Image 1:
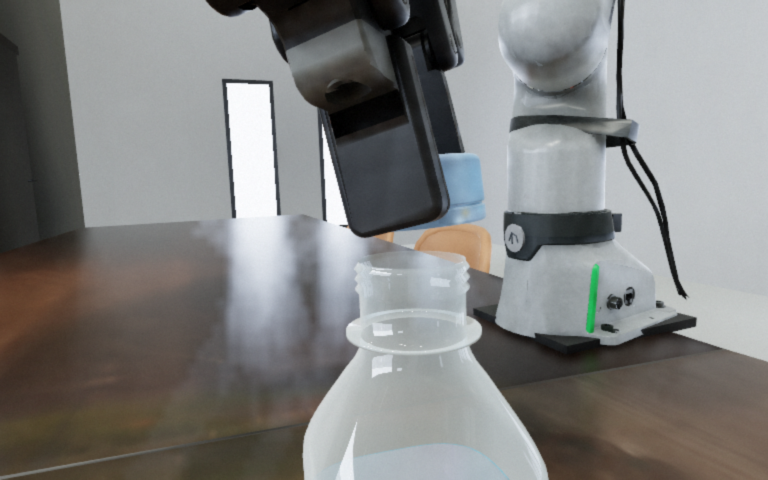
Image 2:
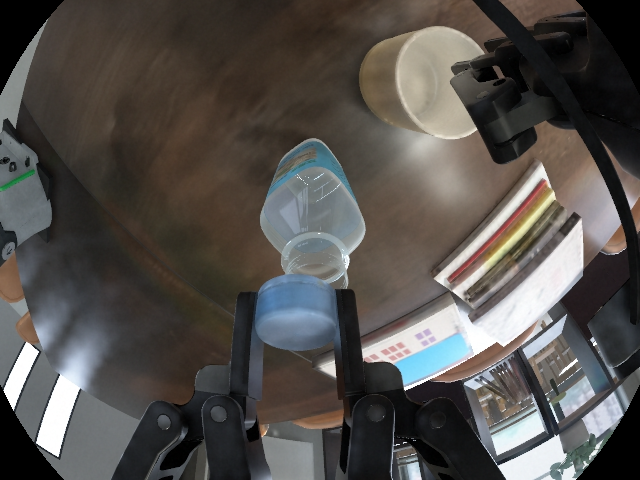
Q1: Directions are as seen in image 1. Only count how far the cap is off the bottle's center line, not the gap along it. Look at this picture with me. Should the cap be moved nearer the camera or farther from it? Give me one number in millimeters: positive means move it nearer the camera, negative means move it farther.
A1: +7.4 mm
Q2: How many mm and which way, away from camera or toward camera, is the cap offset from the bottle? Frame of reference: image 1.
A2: 7.4 mm away from the camera.
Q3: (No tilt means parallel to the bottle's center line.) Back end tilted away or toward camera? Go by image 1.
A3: away
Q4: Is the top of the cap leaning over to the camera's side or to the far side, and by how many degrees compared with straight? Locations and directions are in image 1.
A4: To the far side, 2 degrees.
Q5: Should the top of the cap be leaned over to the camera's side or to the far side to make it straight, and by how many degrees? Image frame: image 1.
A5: To the camera's side, 2 degrees.
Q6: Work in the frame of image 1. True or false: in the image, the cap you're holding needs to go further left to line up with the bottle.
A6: True
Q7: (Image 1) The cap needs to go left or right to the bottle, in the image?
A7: Left
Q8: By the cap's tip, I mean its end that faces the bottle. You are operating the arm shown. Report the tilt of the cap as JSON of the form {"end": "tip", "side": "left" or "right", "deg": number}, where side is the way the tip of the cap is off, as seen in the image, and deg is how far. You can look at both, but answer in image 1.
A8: {"end": "tip", "side": "right", "deg": 5}
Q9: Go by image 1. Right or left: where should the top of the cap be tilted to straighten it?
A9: right
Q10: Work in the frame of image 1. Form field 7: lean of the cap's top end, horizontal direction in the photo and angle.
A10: Left, 5°
